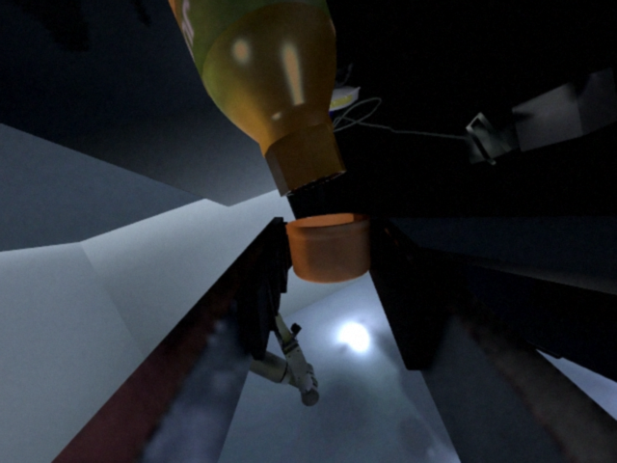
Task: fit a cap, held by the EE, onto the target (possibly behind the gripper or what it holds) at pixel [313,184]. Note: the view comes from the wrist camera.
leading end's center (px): (326, 219)
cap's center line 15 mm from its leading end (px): (330, 257)
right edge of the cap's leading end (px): (368, 215)
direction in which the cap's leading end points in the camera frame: [-0.11, -0.98, -0.19]
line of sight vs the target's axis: 86°
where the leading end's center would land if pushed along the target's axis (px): (313, 184)
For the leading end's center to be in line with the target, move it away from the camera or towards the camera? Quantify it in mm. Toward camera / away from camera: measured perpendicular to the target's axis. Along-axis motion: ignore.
Unclear from this view: probably between 3 mm towards and 18 mm away. A closer look or another angle would help.
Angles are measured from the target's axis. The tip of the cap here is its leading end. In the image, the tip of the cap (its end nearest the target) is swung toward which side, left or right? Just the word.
right
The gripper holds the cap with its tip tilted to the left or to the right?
The tip is tilted to the right.
